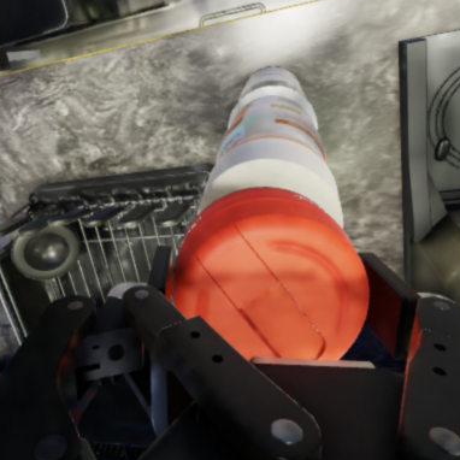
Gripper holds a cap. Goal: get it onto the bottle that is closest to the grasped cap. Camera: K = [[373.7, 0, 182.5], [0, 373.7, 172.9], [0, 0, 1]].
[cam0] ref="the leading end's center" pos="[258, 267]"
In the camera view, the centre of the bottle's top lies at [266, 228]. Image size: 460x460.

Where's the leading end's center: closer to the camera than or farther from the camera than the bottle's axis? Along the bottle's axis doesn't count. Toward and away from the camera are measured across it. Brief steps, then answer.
Leading end at [258, 267], bottle at [266, 228]
Gap along the axis ≈ 12.1 mm
Pushed straight on, it lands at [259, 252]
Its miss has a component of 23.8 px farther from the camera
Scale that way ≈ 1.86 px/mm
Offset = 23.8 / 1.86 = 12.8 mm
So: Farther

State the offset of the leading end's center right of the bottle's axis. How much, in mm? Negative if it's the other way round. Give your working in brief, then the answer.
Leading end at [258, 267], bottle at [266, 228]
Gap along the axis ≈ 12.1 mm
Pushed straight on, it lands at [259, 252]
Its miss has a component of 5.9 px left
Scale that way ≈ 2.19 px/mm
Offset = 5.9 / 2.19 = 2.7 mm
So: -2.7

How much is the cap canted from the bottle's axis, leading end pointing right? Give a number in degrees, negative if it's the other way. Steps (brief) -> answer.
Leading end at [258, 267]
30 mm back along its center line: [272, 309]
If it were straight, that would be at [256, 314]
The difference has a component of 15.6 px right
At about 2.79 px/mm, that's 15.6 / 2.79 = 5.6 mm
Its rear end leans asin(5.6 / 30) = 11° that way, so its leading end points left
So: -11

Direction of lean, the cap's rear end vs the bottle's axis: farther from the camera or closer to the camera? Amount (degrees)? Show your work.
If it were straight, the cap would be seen about 35° from end-on
It's seen about 31° from end-on
Its rear end leans 35 - 31 = 4° closer to the camera, so its leading end points farther from the camera
So: Closer, 4 degrees

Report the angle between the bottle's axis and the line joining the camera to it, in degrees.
29 degrees

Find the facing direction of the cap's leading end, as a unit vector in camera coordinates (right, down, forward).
[0.03, -0.28, 0.96]
